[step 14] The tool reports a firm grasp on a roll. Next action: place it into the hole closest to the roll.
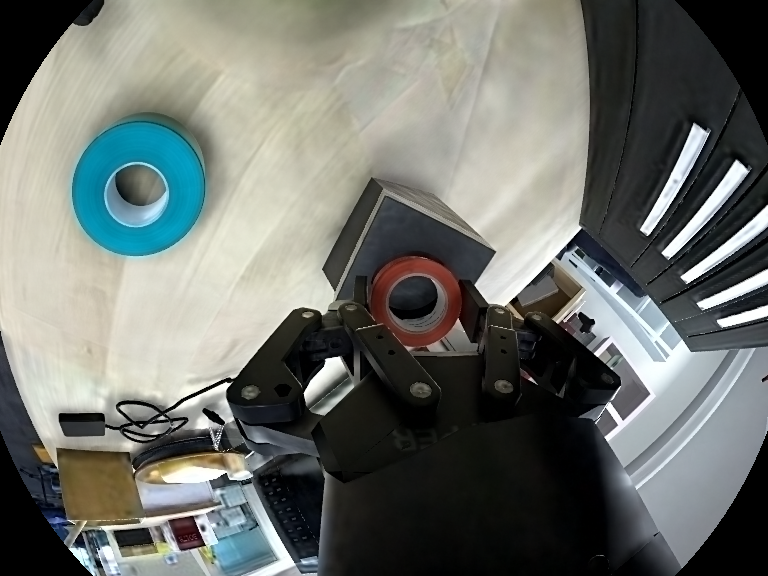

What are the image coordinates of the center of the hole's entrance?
[411, 287]
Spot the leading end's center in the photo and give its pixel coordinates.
[412, 296]
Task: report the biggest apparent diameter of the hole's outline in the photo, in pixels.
80
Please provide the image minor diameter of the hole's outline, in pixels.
68
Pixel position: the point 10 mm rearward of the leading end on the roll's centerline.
[414, 300]
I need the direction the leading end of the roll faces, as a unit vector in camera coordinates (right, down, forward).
[-0.05, -0.17, 0.98]
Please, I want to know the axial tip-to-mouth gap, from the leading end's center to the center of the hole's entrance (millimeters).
13.9
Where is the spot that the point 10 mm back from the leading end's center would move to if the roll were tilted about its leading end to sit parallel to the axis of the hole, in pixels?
[414, 305]
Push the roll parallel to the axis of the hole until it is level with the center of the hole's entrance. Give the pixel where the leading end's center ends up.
[409, 285]
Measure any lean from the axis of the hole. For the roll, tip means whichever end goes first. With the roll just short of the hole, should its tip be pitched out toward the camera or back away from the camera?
Out toward the camera
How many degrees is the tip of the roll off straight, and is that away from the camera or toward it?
19°, away from the camera
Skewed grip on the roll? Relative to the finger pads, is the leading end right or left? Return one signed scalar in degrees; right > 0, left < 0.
1
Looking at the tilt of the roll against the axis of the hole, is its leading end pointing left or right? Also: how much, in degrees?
5° left
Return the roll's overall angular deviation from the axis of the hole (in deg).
20
